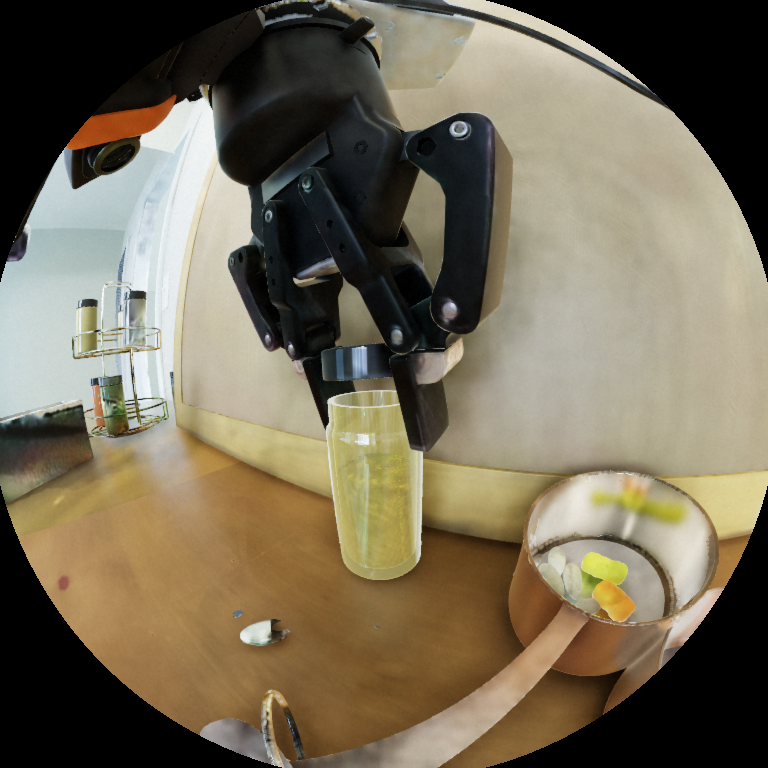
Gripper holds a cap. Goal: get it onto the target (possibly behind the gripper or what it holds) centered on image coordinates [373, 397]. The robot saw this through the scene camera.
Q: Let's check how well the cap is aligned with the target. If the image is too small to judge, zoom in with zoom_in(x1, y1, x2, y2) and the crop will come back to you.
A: zoom_in(240, 240, 440, 440)
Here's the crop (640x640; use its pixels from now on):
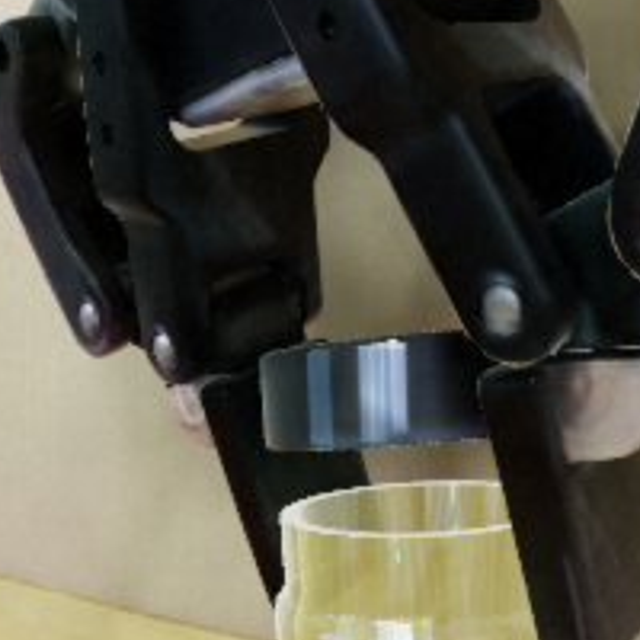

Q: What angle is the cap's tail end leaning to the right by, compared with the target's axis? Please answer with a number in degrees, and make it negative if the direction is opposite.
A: -2.0

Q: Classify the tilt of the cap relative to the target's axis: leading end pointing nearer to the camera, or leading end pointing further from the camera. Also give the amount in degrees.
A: nearer, 3.2 degrees

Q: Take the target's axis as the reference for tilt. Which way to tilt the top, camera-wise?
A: Toward the camera.

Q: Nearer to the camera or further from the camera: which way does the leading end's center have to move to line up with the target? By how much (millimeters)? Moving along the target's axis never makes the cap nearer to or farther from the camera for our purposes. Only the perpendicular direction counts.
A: Can't tell exactly from this view: probably between 4.0 mm nearer and 7.0 mm further. A closer look or another angle would help.
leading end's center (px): x=432, y=433
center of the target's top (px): x=426, y=505
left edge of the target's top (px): x=281, y=510
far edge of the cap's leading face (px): x=432, y=427
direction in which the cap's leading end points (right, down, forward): [0.07, 0.99, 0.08]
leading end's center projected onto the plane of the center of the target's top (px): x=435, y=502
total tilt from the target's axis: 3.8 degrees
